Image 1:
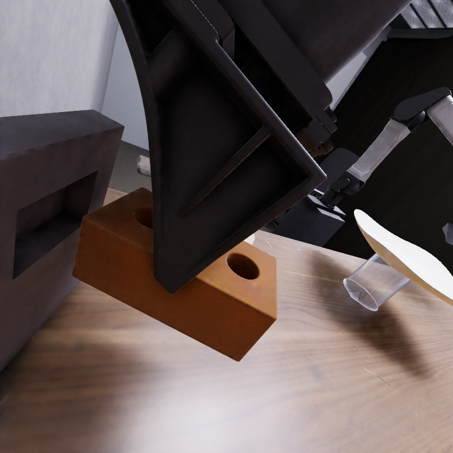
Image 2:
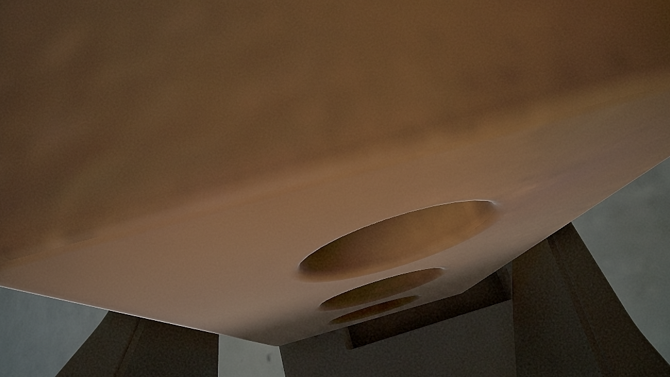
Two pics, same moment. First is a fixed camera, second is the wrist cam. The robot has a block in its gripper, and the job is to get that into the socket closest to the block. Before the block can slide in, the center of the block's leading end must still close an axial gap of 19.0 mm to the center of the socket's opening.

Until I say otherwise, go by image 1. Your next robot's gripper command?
Swing the block's tail end 4° toward the top of the picture and 8° to the far side, pivoting on its leading end. Shift the block 7.1 mm toward the bottom of the picture and 14.4 mm to the near side. Then push it straight in.
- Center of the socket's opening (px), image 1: [60, 218]
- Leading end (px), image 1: [110, 226]
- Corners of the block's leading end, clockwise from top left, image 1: [80, 216], [142, 186], [128, 231], [69, 275]
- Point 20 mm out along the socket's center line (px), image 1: [98, 235]
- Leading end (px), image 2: [351, 252]
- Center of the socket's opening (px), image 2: [409, 262]
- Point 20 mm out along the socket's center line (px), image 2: [407, 247]
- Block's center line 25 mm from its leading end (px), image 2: [350, 226]
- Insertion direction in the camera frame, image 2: [0.19, 0.37, 0.91]
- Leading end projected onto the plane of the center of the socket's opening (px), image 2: [360, 265]
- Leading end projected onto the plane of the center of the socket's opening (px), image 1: [78, 211]
